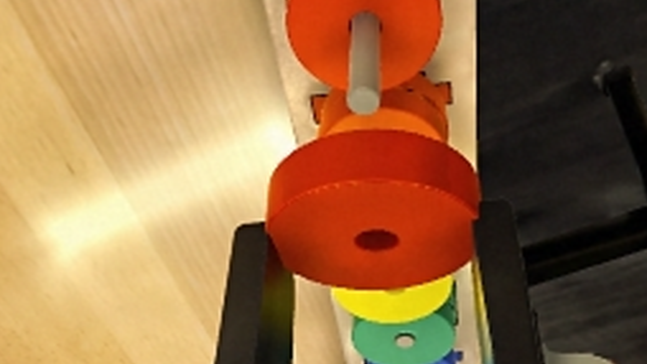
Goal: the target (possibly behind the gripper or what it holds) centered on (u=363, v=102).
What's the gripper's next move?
Tilt the grasped disc's tail end 14.5° toward the camera, pivoting on its leading end. Shift the grasped disc 2.1 mm left. Then push it straight on.
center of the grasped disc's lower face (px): (373, 193)
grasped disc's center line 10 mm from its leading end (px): (373, 242)
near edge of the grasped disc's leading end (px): (376, 126)
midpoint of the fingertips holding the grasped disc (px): (376, 232)
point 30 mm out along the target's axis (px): (360, 201)
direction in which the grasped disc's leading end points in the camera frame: [0.02, -0.86, 0.51]
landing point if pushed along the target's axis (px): (374, 102)
